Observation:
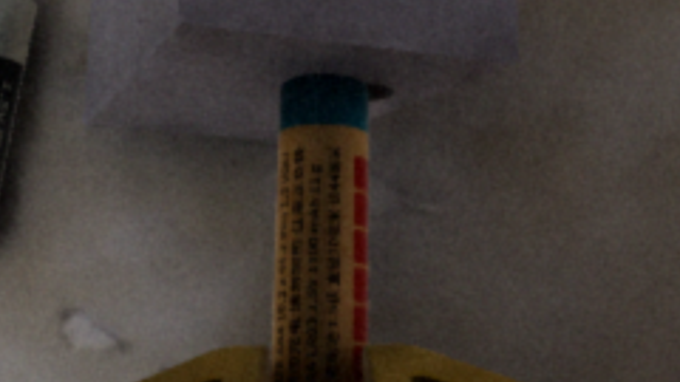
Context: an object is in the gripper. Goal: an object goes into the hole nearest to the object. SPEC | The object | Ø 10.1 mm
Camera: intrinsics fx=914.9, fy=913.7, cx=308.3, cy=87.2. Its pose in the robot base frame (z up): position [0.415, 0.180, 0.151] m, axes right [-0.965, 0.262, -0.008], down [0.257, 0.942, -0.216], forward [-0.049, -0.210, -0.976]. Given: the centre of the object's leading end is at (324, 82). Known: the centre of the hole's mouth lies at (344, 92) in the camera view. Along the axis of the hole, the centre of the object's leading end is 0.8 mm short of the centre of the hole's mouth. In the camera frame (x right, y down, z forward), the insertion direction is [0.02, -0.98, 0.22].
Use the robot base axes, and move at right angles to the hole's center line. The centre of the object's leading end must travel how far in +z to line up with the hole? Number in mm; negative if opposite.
-9

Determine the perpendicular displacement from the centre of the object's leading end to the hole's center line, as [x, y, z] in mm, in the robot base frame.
[-2.5, 0.7, -9.0]

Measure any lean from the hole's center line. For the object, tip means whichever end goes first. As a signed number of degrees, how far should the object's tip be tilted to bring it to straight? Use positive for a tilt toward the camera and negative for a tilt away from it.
+5°

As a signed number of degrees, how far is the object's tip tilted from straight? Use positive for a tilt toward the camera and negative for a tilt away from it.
-5°

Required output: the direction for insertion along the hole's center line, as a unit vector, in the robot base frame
[-0.28, -0.96, 0.00]

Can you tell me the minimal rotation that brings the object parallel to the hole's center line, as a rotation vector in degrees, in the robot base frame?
[-5, 1, 0]

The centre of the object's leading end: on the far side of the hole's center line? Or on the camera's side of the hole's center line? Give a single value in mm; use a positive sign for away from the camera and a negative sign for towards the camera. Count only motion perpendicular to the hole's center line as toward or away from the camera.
-9

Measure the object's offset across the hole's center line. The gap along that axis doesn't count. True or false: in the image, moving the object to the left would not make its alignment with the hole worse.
False

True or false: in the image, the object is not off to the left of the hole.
False

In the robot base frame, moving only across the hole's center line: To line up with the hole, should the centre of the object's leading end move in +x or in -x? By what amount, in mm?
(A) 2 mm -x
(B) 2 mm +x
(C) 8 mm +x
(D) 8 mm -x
A

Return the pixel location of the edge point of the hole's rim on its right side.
(394, 93)

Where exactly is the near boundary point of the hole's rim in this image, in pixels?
(345, 81)

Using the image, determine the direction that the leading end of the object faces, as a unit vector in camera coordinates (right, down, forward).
[0.02, -0.95, 0.30]

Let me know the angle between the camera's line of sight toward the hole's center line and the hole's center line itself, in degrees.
78

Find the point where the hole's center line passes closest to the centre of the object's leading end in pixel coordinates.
(344, 99)

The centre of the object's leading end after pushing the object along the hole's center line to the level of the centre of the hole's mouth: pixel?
(324, 75)

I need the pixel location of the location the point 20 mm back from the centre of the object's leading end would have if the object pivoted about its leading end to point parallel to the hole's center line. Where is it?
(321, 261)
